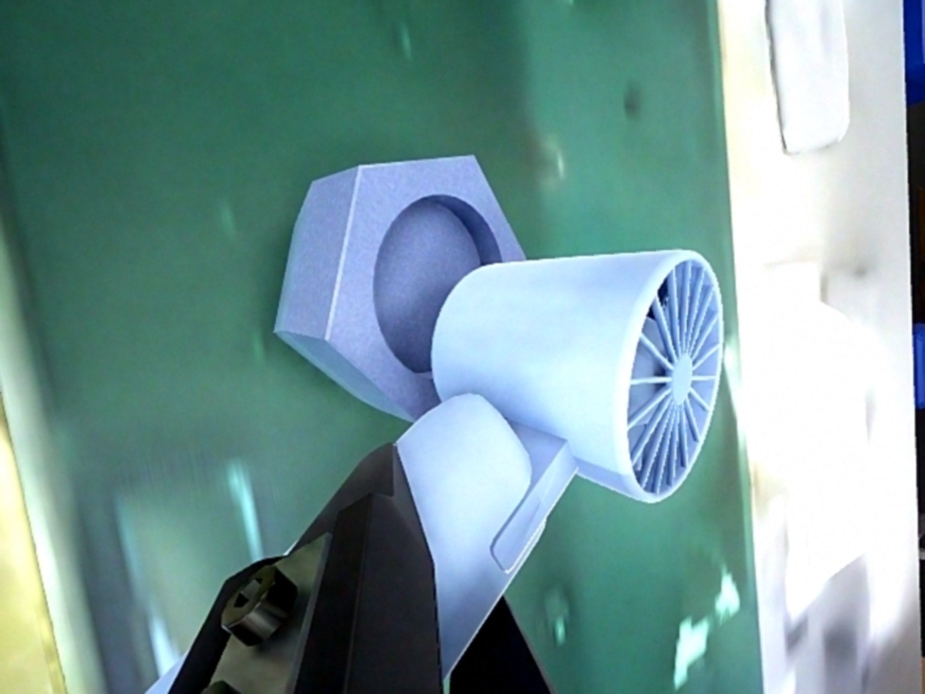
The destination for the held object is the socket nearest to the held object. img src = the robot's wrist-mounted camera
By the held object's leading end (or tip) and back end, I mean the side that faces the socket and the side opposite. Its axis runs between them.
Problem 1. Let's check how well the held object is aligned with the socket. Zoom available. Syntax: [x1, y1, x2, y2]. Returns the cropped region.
[270, 184, 780, 694]
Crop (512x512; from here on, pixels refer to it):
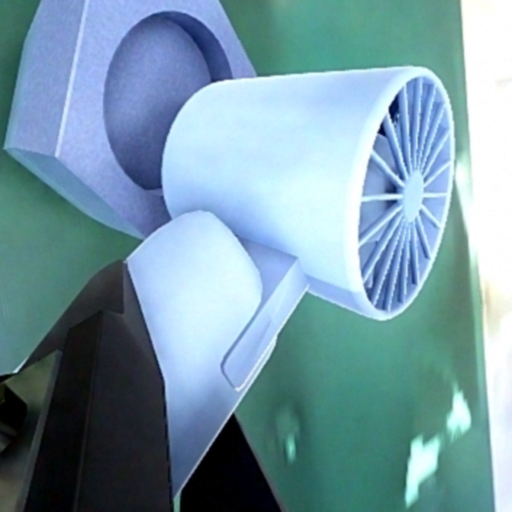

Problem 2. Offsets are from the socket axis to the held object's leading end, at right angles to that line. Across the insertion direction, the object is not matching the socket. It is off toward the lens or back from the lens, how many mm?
Back from the lens, 10 mm.

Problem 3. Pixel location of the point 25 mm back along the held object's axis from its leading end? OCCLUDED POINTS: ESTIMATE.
[292, 176]

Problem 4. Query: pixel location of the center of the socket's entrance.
[179, 106]

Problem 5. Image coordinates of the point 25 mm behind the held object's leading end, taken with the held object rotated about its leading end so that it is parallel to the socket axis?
[296, 176]

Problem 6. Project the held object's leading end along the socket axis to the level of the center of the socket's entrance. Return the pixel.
[196, 160]

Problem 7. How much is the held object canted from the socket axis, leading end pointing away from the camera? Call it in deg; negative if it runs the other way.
5

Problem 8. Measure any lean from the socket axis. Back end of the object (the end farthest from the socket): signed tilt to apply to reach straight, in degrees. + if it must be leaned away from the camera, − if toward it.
5°

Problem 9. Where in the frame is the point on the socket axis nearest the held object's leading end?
[209, 107]

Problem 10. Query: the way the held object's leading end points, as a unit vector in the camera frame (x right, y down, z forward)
[-0.67, -0.12, 0.73]

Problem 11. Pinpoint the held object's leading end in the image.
[225, 164]

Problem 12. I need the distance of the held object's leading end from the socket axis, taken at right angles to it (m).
0.020
